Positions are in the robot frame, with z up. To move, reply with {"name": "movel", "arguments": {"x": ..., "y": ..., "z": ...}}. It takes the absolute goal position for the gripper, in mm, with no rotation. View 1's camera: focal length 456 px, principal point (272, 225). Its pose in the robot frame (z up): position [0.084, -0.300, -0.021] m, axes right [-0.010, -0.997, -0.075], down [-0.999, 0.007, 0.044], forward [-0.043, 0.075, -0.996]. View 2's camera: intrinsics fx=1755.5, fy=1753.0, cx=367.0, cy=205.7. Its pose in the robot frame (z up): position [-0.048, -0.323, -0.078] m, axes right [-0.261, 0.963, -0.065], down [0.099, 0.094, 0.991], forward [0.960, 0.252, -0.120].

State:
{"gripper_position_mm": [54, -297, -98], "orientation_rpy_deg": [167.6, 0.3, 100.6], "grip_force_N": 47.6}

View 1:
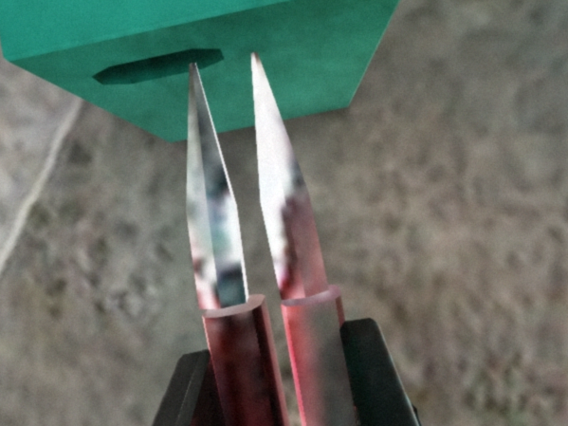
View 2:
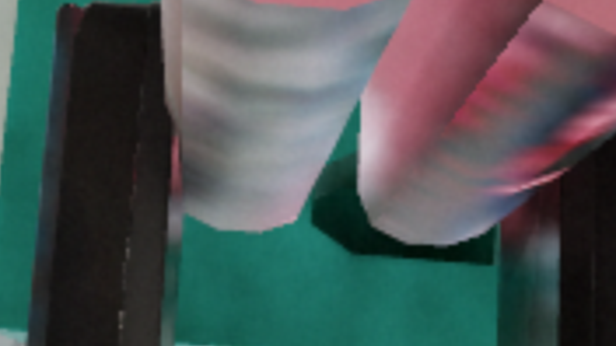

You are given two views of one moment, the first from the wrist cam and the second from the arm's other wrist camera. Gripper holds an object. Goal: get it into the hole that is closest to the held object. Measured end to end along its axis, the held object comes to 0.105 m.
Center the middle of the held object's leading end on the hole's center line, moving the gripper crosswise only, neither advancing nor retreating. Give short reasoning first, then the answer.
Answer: Now at [54, -297, -98]
Move by [-2, 11, 0]
x: 54 - 2 = 52
y: -297 + 11 = -286
z: -98 + 0 = -98
Final answer: {"name": "movel", "arguments": {"x": 52, "y": -286, "z": -98}}
